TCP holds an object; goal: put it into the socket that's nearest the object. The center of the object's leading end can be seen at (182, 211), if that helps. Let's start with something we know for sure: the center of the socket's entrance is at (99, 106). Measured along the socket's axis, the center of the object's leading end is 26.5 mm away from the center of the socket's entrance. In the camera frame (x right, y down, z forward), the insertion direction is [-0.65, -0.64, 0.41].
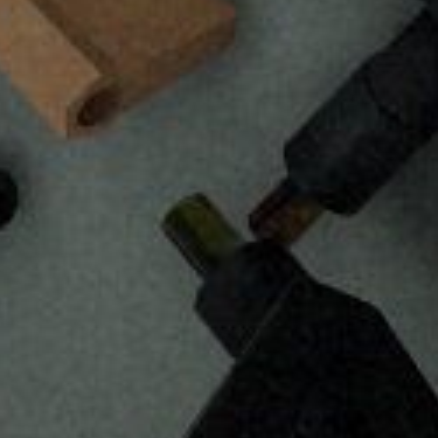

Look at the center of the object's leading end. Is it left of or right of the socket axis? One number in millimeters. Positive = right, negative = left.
-1.9

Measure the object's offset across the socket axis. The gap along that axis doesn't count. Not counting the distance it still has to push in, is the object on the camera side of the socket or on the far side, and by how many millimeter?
On the camera side, 2.5 mm.

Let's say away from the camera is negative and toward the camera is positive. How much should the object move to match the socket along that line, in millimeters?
-2.5 mm

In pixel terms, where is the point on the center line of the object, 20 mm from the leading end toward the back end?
(258, 300)

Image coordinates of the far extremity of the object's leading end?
(189, 218)

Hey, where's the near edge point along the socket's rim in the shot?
(90, 95)

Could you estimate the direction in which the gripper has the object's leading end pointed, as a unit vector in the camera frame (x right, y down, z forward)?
[-0.62, -0.66, 0.42]

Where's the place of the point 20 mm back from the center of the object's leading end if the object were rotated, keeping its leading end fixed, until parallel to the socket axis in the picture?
(261, 297)

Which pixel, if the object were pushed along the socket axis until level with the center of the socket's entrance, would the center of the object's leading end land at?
(87, 108)
